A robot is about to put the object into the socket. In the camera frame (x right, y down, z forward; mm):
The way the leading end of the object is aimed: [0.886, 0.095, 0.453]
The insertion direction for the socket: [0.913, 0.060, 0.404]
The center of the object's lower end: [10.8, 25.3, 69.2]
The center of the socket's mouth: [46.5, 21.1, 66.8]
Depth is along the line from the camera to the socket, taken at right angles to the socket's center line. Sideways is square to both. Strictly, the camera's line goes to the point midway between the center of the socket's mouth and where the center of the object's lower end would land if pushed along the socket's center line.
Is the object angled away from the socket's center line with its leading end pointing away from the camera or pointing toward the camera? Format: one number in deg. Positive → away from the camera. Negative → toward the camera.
4

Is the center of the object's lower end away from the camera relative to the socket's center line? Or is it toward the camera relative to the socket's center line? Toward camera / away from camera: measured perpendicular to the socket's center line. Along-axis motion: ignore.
away

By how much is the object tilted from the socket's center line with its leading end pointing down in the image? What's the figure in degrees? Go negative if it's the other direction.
1
